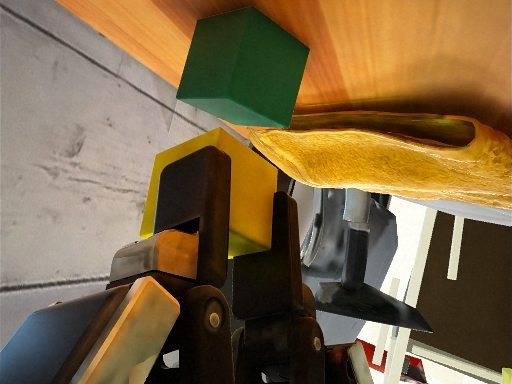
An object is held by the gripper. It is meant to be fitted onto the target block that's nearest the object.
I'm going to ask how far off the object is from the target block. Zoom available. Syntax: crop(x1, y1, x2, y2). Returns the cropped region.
crop(110, 40, 340, 270)
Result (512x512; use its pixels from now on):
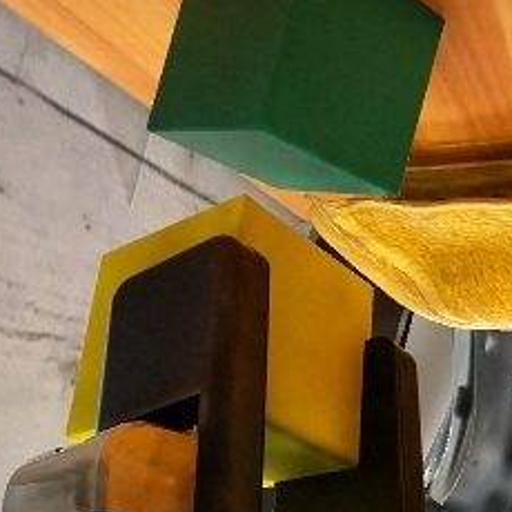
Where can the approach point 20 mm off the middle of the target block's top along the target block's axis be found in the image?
[237, 288]
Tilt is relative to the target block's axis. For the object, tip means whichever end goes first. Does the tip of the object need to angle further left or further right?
Further right
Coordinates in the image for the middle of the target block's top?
[271, 164]
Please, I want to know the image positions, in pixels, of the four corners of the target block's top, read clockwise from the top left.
[142, 130], [260, 128], [401, 198], [279, 191]
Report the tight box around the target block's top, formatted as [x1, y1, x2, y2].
[142, 128, 401, 198]
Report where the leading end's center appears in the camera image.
[239, 269]
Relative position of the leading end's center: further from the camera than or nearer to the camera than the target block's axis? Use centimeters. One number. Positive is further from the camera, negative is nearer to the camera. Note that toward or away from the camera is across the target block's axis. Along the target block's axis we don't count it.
-0.45
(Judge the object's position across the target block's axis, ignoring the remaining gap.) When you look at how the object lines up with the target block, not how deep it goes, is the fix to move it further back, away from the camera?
Yes
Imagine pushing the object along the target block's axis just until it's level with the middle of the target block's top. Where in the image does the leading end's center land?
[269, 157]
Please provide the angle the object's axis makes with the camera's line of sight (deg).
60°
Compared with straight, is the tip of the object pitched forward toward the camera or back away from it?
The tip is pitched back away from the camera.
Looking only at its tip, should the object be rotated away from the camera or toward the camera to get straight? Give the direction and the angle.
Toward the camera, 26°
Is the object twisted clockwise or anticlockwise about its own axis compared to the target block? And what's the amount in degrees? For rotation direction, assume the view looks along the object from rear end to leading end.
Clockwise, 3°
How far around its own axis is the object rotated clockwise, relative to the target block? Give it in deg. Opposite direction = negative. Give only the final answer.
3
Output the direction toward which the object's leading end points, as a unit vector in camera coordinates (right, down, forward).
[0.07, -0.89, 0.45]
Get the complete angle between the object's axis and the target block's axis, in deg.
26°
